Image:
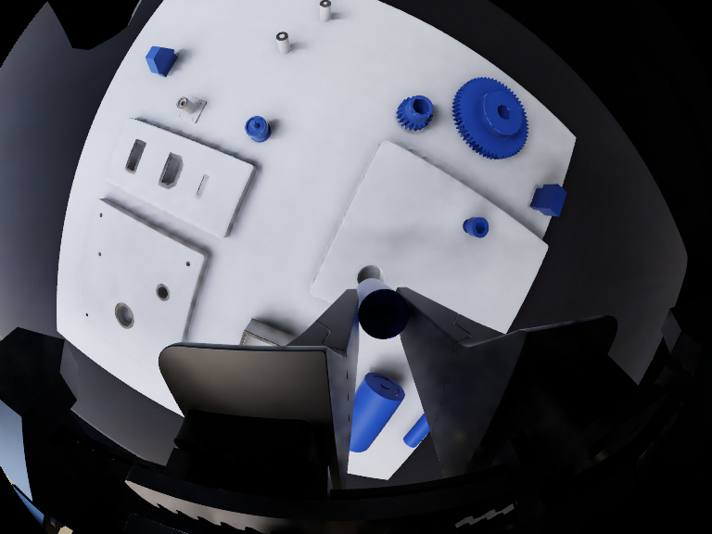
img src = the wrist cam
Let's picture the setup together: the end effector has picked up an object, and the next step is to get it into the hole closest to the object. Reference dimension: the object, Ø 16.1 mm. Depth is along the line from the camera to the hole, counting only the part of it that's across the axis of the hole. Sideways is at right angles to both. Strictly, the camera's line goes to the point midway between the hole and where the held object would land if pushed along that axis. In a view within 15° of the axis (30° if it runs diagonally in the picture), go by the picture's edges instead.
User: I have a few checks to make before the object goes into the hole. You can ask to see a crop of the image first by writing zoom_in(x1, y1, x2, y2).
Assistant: zoom_in(290, 240, 430, 380)
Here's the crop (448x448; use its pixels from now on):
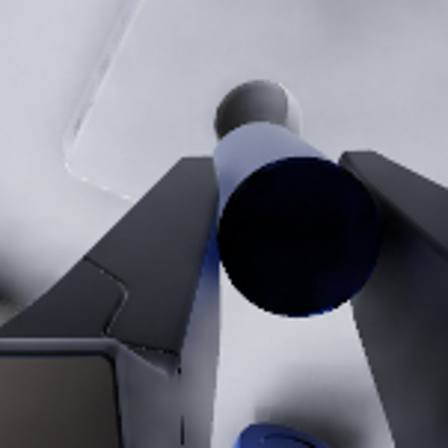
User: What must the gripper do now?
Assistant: Tilt the object's back end 11° away from the camera, pivoting on its leading end. Move the object 4.1 mm right and 4.4 mm away from the camera. Then slide it straight in.
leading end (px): (260, 175)
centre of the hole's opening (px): (258, 123)
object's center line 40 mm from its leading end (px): (289, 222)
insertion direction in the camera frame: [-0.10, -0.20, 0.97]
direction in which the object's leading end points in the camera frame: [-0.02, -0.03, 1.00]
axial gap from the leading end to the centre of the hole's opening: 38.6 mm
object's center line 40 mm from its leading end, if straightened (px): (316, 284)
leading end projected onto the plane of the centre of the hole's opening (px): (229, 115)
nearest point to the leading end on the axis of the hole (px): (297, 185)
